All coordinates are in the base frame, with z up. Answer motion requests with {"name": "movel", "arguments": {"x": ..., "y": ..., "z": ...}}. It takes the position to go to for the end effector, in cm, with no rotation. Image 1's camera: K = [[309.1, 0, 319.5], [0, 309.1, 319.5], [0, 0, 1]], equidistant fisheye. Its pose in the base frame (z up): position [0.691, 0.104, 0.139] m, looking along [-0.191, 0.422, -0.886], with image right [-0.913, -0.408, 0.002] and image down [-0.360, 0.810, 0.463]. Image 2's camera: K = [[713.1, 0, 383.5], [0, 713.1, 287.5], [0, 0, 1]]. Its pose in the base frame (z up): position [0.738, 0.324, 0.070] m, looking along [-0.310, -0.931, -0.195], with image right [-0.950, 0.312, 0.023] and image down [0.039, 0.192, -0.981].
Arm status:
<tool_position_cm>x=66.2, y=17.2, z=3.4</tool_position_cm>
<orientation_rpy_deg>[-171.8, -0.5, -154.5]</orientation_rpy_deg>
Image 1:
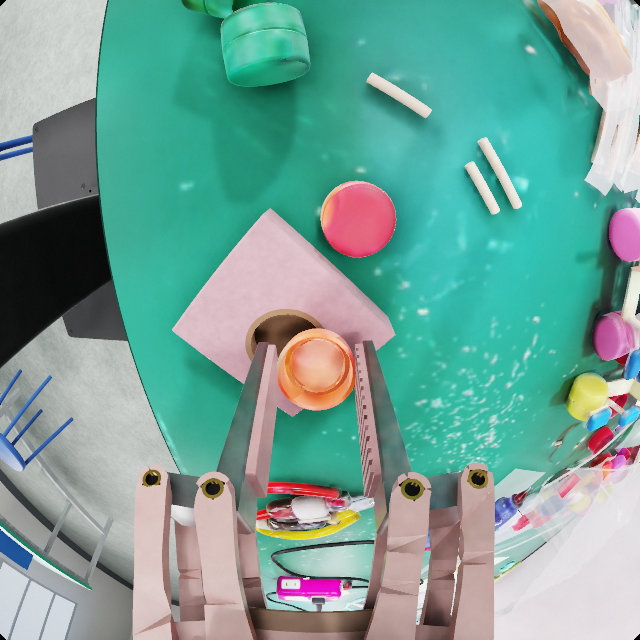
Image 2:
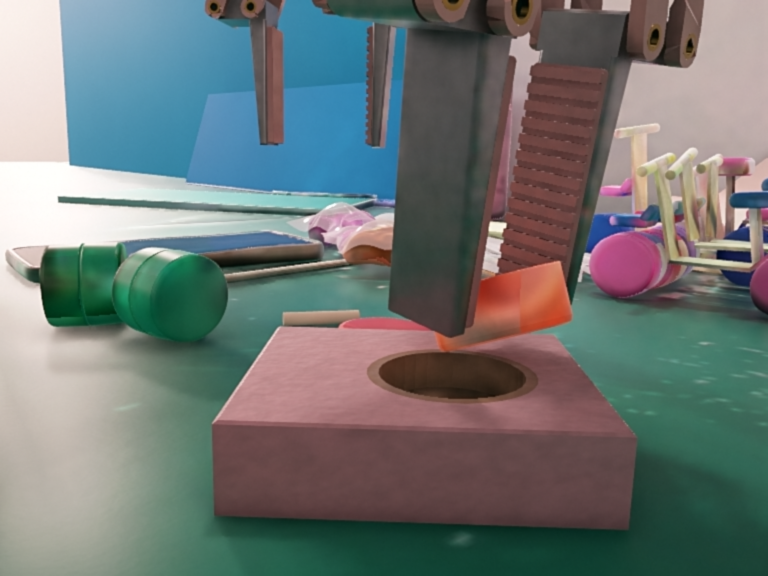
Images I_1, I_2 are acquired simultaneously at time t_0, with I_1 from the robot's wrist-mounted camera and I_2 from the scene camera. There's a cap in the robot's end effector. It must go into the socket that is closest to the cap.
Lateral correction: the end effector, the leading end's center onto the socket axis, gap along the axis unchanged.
{"name": "movel", "arguments": {"x": 67.7, "y": 17.4, "z": 3.4}}
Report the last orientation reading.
[-171.8, -0.5, -154.5]
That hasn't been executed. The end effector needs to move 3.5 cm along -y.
{"name": "movel", "arguments": {"x": 66.2, "y": 13.7, "z": 3.4}}
